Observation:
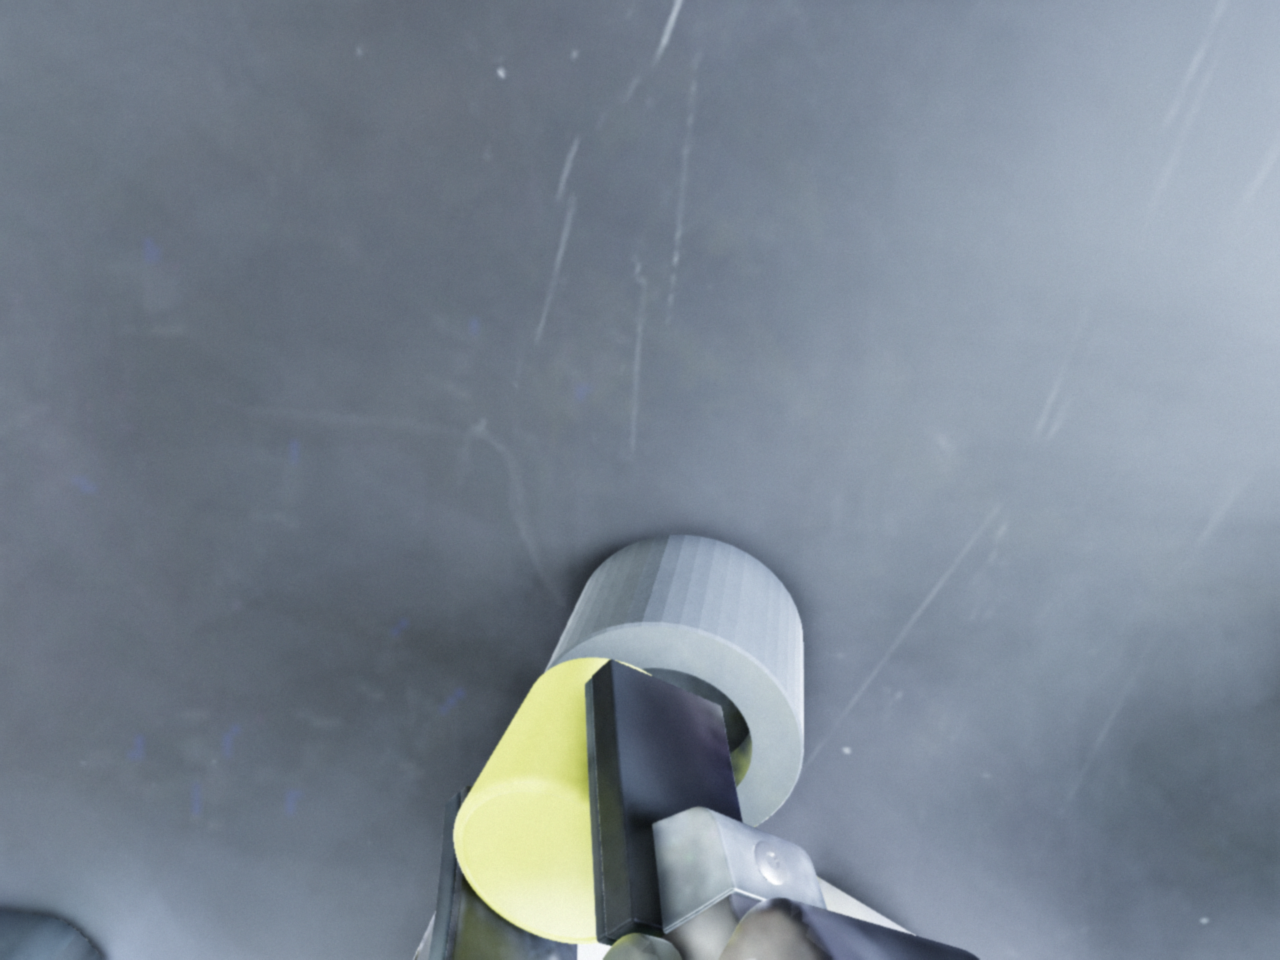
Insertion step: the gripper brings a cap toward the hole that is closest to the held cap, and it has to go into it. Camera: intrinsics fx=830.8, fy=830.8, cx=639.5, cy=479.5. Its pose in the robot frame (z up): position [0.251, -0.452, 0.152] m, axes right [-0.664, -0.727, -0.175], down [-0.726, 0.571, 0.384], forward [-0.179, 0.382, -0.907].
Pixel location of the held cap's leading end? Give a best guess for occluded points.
(608, 732)
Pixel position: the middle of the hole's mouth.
(663, 741)
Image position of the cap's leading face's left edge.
(525, 703)
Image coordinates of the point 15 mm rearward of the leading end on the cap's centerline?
(581, 796)
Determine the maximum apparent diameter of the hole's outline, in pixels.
176
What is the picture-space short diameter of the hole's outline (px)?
137
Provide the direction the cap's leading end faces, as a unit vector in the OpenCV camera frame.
[0.25, -0.37, 0.89]
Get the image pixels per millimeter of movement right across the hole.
5.6
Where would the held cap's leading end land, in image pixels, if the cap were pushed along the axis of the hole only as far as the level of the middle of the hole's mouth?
(617, 705)
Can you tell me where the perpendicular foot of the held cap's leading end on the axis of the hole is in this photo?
(657, 771)
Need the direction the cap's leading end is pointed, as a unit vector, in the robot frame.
[-0.05, -0.05, -1.00]
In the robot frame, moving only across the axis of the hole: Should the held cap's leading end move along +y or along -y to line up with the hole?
-y
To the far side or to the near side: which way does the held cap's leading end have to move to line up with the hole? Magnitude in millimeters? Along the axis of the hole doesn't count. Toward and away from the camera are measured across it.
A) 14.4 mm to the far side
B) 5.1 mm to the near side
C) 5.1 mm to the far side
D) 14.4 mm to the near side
C
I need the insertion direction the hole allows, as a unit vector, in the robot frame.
[0.00, 0.00, -1.00]
